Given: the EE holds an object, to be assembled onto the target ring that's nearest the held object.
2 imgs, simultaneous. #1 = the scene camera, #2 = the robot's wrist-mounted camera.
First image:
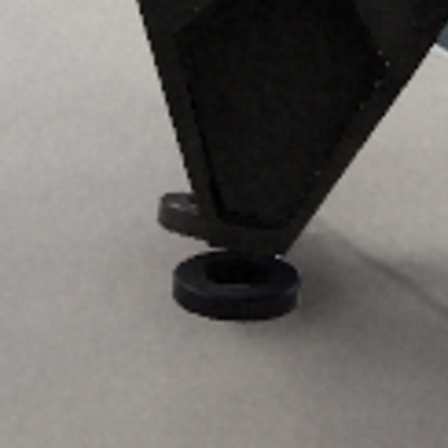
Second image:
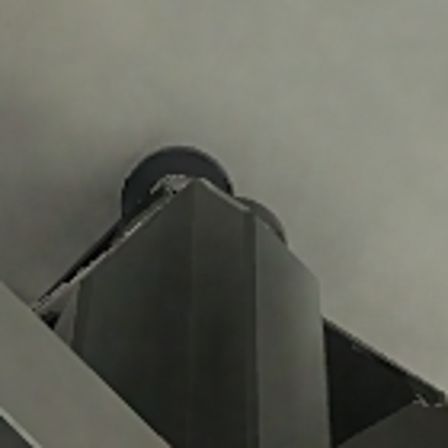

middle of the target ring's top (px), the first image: (238, 273)
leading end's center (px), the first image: (218, 232)
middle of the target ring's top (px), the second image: (177, 206)
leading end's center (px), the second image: (230, 246)
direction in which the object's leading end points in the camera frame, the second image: [0.07, -0.30, 0.95]
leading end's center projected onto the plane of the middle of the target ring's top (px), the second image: (231, 242)
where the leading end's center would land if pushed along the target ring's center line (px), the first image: (217, 246)

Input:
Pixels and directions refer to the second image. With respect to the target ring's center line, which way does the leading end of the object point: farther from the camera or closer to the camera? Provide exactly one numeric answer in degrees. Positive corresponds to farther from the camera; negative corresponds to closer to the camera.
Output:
-11

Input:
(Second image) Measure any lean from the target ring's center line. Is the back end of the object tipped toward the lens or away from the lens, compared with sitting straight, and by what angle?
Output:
Away from the lens, 11°

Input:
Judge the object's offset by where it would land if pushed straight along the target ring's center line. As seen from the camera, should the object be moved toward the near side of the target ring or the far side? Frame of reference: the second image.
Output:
near

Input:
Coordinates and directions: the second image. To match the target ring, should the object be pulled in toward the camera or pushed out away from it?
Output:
Pulled in

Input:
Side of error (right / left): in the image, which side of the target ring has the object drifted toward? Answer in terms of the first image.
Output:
Left

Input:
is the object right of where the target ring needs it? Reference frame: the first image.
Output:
no

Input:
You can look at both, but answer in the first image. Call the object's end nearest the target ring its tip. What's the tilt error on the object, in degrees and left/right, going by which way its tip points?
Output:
5° left

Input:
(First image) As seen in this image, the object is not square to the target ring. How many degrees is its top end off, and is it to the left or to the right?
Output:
5 degrees, to the right

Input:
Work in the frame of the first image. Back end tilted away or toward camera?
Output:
away
